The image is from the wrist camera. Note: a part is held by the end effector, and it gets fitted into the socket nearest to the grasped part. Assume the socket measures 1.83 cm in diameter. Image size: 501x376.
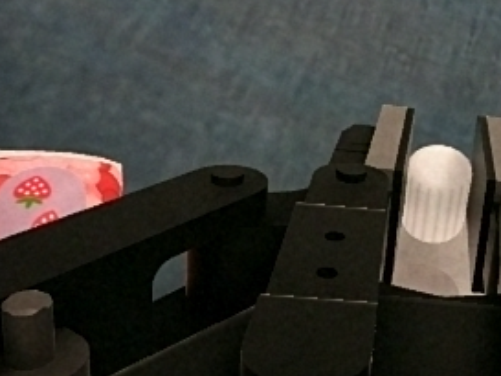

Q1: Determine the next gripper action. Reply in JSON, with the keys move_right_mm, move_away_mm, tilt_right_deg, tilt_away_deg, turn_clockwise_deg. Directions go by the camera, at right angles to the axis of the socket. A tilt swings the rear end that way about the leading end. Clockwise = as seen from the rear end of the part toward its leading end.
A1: {"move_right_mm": 0.2, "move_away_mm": -3.8, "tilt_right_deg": 1, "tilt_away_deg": 6, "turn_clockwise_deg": 0}
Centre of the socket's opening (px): (420, 293)
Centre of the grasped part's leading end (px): (431, 222)
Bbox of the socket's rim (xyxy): [380, 264, 459, 324]
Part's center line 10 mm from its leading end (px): (436, 191)
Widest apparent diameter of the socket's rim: 79 px
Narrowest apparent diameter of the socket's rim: 59 px
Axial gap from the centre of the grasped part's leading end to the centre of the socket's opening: 19.0 mm
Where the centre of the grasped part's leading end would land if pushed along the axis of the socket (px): (421, 281)
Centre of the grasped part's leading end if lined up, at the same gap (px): (430, 234)
